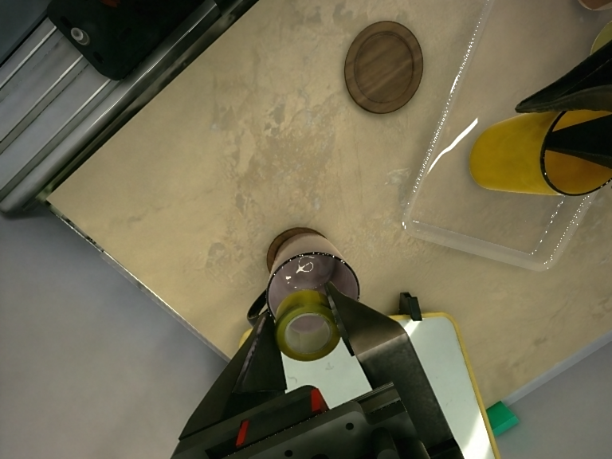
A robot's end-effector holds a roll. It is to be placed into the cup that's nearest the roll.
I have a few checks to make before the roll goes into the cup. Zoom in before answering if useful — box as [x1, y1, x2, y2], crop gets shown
[200, 200, 420, 420]
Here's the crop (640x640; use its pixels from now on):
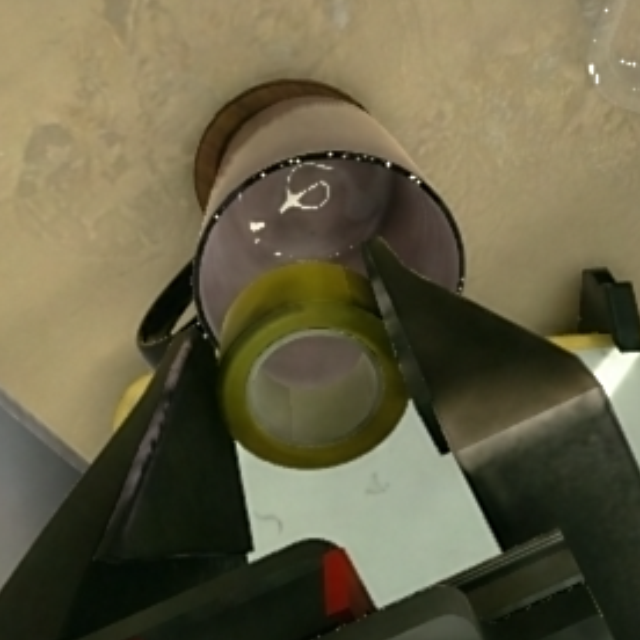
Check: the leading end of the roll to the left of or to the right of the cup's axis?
Left
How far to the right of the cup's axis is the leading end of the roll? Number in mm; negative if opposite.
-9.2
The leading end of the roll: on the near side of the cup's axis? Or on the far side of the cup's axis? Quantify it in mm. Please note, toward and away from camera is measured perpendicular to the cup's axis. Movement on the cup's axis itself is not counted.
Near side, 6.4 mm
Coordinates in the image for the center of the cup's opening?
[331, 279]
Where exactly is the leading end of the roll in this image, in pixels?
[309, 341]
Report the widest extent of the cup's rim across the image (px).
259 px
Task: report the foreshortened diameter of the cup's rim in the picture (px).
227 px
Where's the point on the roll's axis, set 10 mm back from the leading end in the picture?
[312, 367]
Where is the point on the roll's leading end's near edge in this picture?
[295, 262]
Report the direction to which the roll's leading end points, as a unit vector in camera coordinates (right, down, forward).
[-0.07, -0.24, 0.97]
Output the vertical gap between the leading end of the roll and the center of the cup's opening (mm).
37.5 mm
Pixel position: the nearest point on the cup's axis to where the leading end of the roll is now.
[346, 355]
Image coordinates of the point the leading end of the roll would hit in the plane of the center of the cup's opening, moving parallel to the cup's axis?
[300, 267]
